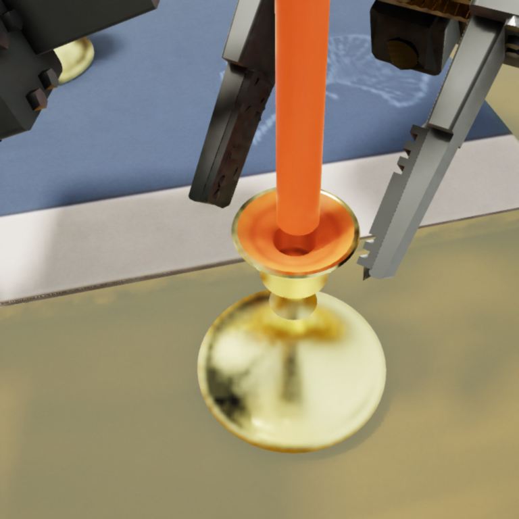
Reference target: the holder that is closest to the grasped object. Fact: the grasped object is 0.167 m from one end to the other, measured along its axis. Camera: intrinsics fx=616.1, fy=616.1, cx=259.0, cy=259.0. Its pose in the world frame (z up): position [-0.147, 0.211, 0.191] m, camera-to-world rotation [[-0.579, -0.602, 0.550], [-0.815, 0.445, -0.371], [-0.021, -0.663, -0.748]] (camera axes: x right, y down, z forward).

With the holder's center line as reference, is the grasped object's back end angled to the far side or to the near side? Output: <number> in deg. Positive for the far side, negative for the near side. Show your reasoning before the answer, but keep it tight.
If it were straight, the grasped object would be seen about 45° from end-on
It's seen about 50° from end-on
Its back end leans 50 - 45 = 5° to the far side, so its leading end points to the near side
=> 5
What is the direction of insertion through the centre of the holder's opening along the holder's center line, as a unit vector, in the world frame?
[0.00, 0.00, -1.00]
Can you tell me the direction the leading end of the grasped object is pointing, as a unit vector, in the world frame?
[-0.08, 0.05, -1.00]
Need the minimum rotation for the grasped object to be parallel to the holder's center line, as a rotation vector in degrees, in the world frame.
[-3, -5, 0]
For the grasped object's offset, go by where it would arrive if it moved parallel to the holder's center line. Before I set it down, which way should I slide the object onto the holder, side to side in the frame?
Left
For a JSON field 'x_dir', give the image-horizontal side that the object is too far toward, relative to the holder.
right
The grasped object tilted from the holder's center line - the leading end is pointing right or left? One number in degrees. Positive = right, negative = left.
1
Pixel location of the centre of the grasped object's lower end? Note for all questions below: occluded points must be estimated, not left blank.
[297, 223]
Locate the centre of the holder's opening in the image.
[295, 227]
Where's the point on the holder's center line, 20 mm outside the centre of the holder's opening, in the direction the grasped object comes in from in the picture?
[297, 170]
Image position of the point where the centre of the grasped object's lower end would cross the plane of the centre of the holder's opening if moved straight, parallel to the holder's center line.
[297, 226]
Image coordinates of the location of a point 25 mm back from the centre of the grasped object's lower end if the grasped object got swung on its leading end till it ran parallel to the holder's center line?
[300, 149]
